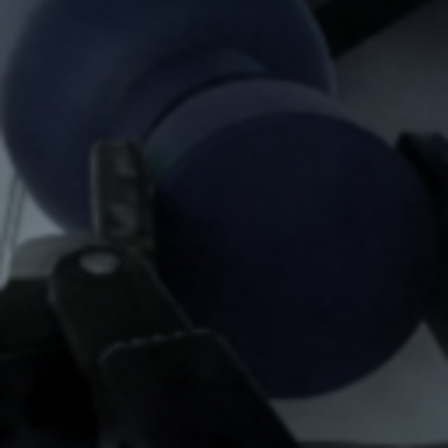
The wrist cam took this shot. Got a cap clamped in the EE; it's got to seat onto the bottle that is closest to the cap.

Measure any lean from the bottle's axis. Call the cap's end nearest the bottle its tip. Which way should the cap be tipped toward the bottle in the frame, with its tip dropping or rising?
rising
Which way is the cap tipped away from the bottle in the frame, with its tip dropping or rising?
dropping
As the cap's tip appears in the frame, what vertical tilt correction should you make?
Tip tilted up
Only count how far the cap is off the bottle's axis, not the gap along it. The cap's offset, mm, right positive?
-1.7 mm
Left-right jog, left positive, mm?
-1.7 mm
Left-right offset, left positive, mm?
1.7 mm
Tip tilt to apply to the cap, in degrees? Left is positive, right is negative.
+10°
